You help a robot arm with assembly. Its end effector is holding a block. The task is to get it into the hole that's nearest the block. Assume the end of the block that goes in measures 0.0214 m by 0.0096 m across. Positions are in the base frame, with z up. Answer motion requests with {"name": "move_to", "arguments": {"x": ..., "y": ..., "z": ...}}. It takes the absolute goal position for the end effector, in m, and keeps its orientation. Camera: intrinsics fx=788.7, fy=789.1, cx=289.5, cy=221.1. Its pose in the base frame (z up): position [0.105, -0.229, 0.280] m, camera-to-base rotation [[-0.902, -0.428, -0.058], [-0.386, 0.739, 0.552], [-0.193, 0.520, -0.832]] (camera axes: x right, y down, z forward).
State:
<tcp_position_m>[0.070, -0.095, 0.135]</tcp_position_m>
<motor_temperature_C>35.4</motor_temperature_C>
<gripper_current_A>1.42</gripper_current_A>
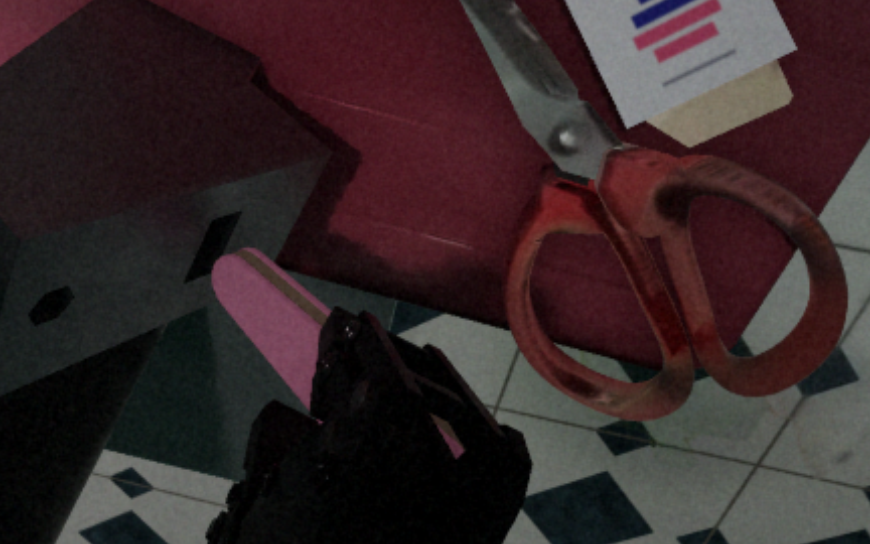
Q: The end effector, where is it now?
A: [0.070, -0.095, 0.135]

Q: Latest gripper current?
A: 1.42 A
